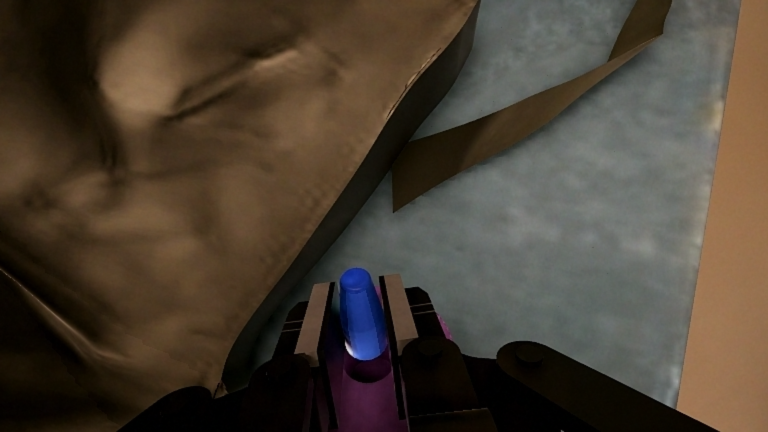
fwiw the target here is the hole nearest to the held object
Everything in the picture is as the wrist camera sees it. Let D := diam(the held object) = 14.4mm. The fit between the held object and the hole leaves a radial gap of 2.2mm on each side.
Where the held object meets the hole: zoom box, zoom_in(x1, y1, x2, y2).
zoom_in(270, 240, 440, 410)
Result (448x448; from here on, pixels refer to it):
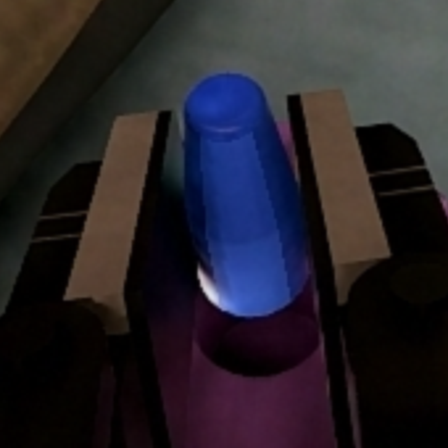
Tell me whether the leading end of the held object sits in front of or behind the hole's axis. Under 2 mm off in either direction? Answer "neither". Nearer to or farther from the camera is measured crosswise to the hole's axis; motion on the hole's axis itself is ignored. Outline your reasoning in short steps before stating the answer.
Leading end at (254, 265), hole at (260, 303)
Gap along the axis ≈ 2.6 mm
Pushed straight in, it lands at (256, 275)
Its miss has a component of 28.2 px away from the viewer
Scale that way ≈ 7.16 px/mm
Offset = 28.2 / 7.16 = 3.9 mm
=> Behind
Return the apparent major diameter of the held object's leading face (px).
113 px
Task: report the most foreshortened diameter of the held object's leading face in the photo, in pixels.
101 px
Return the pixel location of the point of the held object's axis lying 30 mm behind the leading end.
(227, 120)
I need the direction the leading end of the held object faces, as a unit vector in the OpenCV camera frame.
[0.07, 0.75, 0.66]
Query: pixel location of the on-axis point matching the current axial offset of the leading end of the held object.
(258, 293)
